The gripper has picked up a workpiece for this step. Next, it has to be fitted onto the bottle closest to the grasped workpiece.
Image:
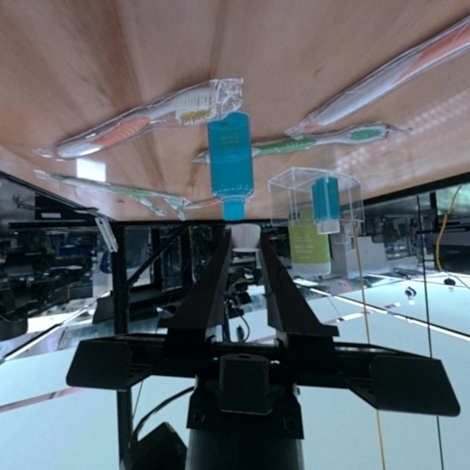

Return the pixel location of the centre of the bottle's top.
(234, 218)
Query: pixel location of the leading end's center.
(245, 227)
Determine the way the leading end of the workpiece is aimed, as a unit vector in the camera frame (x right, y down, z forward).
[0.01, -0.98, 0.22]
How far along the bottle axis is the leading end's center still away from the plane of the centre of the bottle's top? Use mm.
9 mm
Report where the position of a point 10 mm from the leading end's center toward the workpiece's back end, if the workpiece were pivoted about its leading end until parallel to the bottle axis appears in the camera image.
(246, 240)
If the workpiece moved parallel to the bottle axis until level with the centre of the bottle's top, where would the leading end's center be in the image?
(245, 217)
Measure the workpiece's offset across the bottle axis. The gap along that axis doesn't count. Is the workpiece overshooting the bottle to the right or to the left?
right
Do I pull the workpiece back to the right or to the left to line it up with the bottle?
left
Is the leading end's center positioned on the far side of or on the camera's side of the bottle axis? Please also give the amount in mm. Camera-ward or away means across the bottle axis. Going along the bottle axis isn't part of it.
Unclear from this view: somewhere between 16 mm to the camera's side and 6 mm to the far side. A closer look or another angle would help.
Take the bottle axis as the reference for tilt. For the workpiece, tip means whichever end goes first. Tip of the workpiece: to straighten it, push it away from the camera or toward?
Toward
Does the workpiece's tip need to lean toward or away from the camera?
It needs to lean toward the camera.
